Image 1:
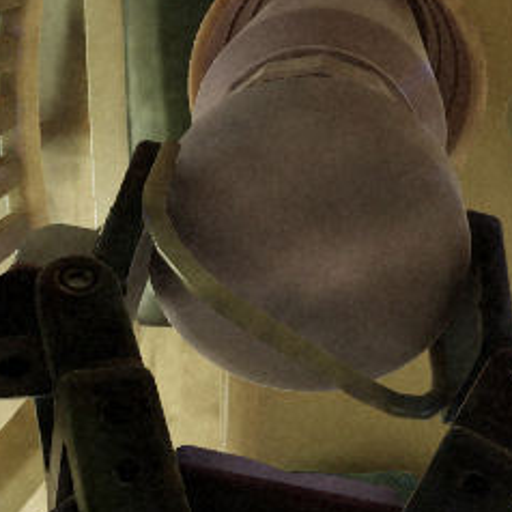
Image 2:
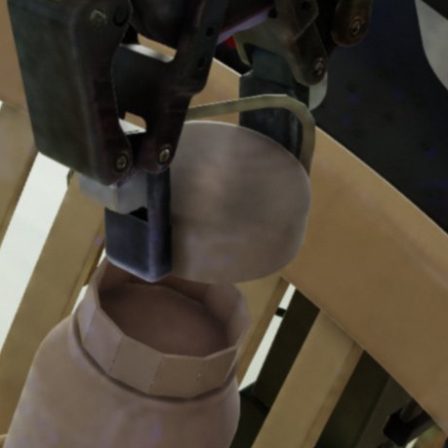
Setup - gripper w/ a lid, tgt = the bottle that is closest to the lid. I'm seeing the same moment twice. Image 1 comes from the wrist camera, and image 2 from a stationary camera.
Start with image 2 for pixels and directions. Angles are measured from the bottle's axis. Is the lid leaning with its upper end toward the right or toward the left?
Its upper end is leaning toward the left.

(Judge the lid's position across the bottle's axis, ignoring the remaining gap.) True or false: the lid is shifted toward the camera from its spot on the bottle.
True

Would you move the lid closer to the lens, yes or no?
No

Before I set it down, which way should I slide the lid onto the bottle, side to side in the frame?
Left

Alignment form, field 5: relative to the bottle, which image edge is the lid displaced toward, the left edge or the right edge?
Right edge
